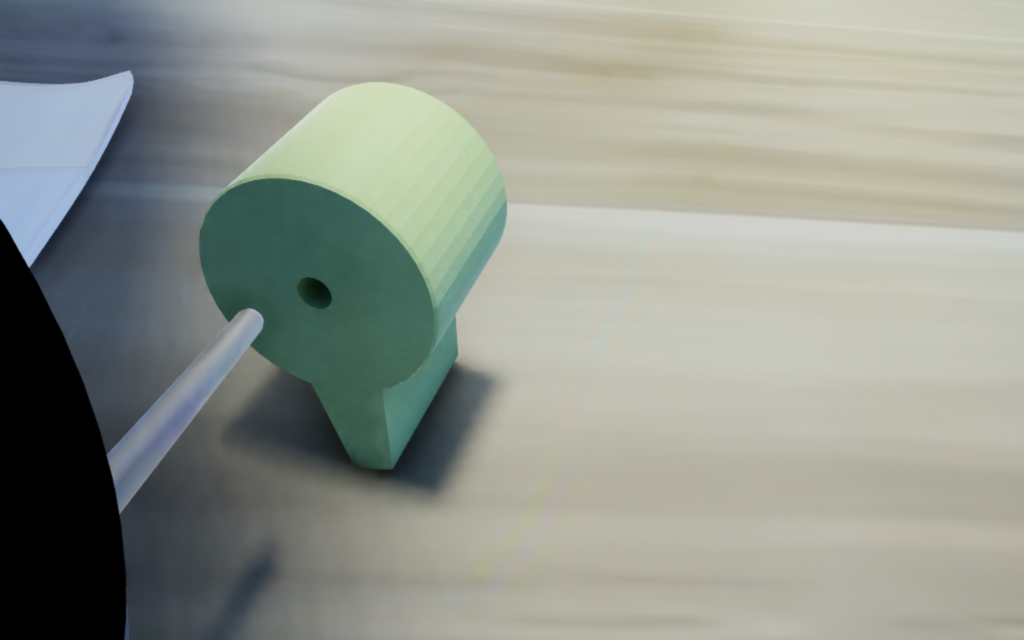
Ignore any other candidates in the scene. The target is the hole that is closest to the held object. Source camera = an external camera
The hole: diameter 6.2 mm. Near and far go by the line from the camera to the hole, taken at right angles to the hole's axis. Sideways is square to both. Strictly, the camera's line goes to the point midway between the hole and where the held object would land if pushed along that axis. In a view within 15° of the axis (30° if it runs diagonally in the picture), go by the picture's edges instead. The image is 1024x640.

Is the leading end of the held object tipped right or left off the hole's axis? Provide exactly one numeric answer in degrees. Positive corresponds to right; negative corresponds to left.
-1
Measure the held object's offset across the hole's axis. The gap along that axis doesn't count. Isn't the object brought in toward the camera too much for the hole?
Yes
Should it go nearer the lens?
No
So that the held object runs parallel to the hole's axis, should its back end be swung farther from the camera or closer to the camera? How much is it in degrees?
1° closer
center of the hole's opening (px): [314, 293]
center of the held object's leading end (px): [255, 315]
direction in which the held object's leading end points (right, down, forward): [0.31, -0.61, 0.73]
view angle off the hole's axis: 47°
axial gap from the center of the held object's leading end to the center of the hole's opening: 18.0 mm
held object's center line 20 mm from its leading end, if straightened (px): [173, 407]
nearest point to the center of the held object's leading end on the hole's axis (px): [257, 361]
